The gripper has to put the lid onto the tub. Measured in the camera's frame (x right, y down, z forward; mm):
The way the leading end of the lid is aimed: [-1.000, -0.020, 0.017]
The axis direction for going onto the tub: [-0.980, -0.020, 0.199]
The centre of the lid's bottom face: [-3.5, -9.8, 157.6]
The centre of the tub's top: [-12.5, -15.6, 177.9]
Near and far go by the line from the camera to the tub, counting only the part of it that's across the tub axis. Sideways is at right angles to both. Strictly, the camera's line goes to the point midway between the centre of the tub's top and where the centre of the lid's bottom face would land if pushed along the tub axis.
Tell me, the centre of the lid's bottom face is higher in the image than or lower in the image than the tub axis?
Lower
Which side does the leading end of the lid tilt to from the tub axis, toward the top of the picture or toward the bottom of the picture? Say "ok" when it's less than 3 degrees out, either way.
ok
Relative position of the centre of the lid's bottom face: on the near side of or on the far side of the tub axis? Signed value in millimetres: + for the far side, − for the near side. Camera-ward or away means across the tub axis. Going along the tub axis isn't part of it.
-18.4
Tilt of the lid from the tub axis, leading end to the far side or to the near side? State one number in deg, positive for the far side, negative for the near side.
-10
